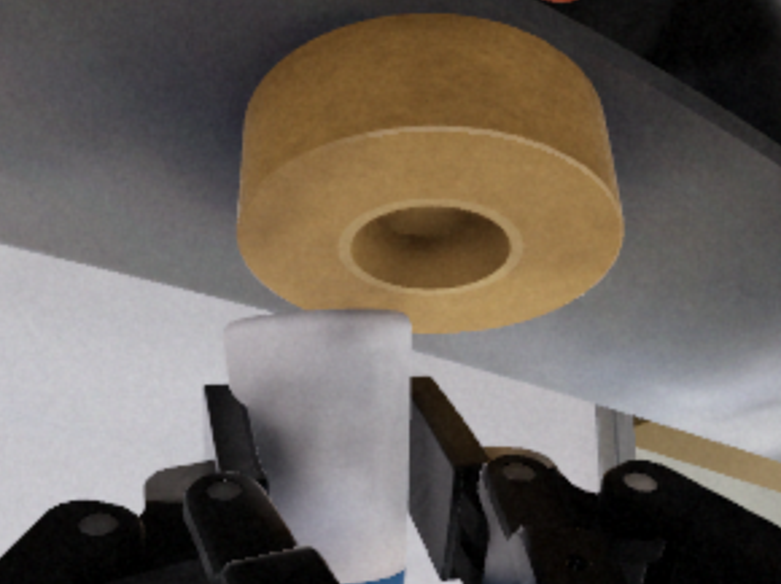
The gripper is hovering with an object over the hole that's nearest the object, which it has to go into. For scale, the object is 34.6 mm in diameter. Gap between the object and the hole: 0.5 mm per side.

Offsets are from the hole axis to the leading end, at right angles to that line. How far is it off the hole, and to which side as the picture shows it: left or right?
23 mm to the left

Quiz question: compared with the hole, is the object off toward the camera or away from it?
Toward it

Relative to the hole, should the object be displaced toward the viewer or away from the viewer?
Away from the viewer

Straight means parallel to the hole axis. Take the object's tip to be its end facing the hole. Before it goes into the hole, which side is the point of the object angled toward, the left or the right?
It's angled toward the left.

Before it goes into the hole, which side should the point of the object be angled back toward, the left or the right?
It should be angled back toward the right.

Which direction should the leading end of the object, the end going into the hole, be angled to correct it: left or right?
right

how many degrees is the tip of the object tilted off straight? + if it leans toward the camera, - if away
+22°
